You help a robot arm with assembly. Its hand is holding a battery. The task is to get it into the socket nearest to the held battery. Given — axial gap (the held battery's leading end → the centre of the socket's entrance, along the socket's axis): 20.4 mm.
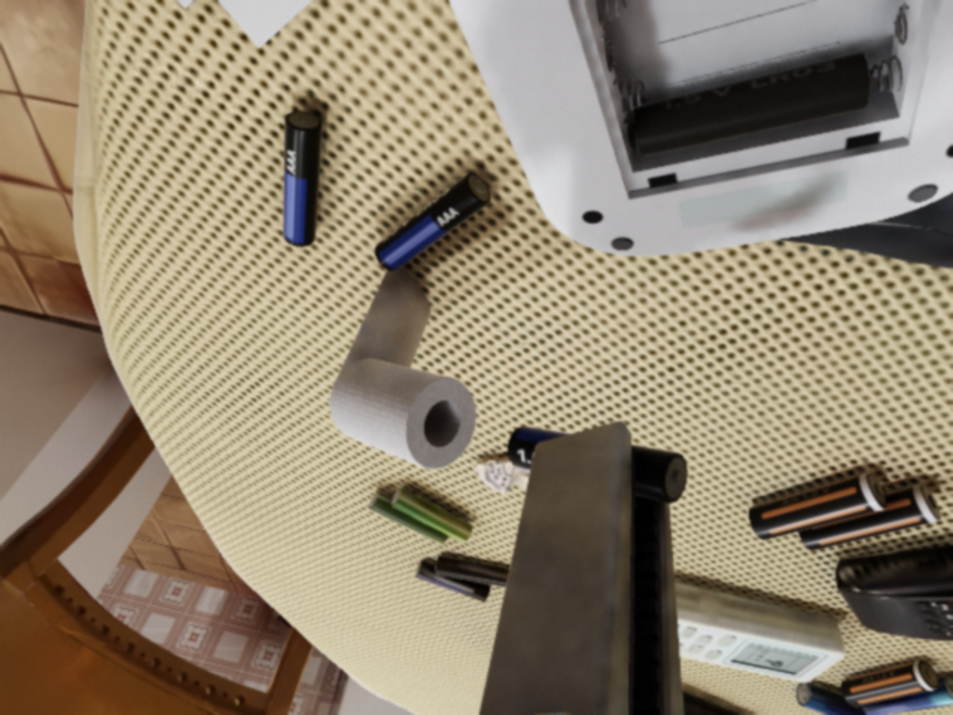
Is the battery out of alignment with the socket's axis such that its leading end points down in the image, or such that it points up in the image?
down
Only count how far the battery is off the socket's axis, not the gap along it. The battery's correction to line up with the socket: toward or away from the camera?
Toward
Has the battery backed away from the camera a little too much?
Yes
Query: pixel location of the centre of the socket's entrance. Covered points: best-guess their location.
(442, 423)
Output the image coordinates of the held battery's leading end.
(519, 446)
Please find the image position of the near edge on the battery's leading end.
(506, 441)
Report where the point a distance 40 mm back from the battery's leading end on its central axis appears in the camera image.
(662, 475)
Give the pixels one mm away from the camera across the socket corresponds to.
2.8
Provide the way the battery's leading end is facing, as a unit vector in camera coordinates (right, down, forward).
[-0.70, -0.06, 0.71]
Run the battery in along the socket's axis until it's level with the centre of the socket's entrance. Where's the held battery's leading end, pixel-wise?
(465, 428)
